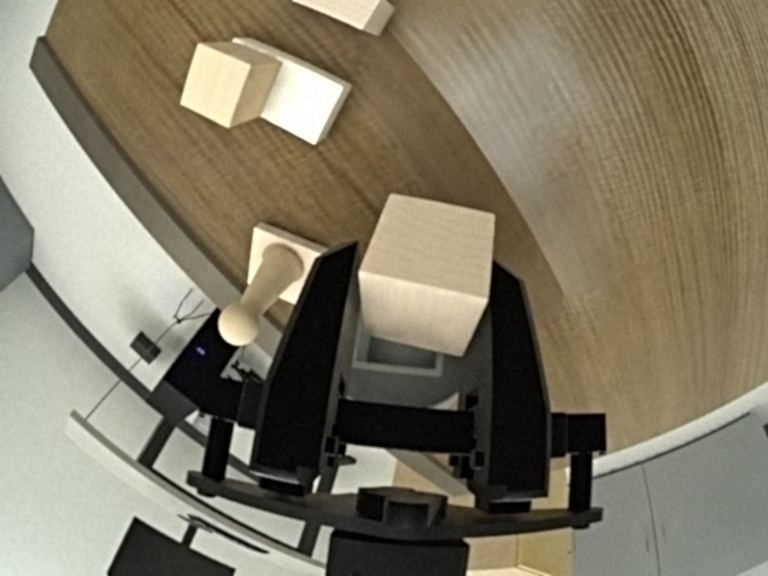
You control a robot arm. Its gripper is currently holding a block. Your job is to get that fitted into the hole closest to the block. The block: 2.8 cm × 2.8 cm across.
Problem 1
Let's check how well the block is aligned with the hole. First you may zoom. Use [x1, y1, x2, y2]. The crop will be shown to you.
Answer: [270, 200, 520, 450]
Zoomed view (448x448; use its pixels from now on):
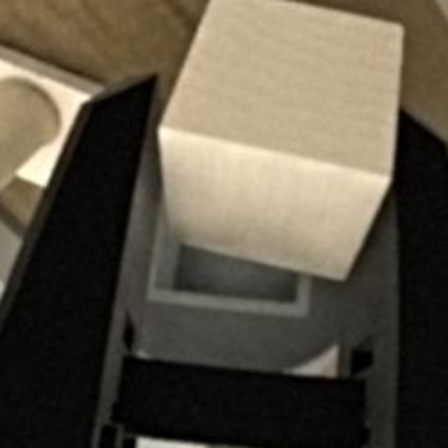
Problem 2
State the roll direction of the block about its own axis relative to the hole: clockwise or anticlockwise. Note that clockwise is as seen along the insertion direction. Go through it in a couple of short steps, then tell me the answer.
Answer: Across its leading end, its midline runs from [191, 170] to [356, 206]
Matched to the hole, that would run from [189, 176] to [357, 199]
So it's rolled about 6° clockwise
Answer: Clockwise
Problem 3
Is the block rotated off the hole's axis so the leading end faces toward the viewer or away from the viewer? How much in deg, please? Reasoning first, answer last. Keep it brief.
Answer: Leading end at [273, 188]
20 mm back along its center line: [287, 109]
If it were straight, that would be at [266, 131]
The difference has a component of 17.9 px away from the viewer
At about 6.39 px/mm, that's 17.9 / 6.39 = 2.8 mm
Its back end leans asin(2.8 / 20) = 8° that way, so its leading end points toward the viewer
Answer: 8 degrees toward
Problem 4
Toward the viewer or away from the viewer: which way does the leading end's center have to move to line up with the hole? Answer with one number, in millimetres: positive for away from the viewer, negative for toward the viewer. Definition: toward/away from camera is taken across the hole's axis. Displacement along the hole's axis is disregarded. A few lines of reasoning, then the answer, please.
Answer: Leading end at [273, 188], hole at [232, 228]
Gap along the axis ≈ 29.1 mm
Pushed straight in, it lands at [280, 242]
Its miss has a component of 24.2 px toward the viewer
Scale that way ≈ 4.51 px/mm
Offset = 24.2 / 4.51 = 5.4 mm
Answer: 5.4
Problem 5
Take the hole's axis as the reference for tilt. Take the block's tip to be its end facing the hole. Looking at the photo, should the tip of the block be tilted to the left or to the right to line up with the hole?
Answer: To the right.
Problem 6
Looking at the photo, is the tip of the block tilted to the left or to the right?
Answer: To the left.
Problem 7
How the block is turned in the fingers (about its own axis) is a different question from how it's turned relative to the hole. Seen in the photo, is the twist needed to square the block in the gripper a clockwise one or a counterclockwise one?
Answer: It's a counterclockwise twist.
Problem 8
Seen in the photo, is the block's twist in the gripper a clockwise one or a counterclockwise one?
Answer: It's a clockwise twist.
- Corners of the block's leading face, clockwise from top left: [212, 108], [365, 140], [344, 282], [167, 241]
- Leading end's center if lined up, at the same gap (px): [214, 171]
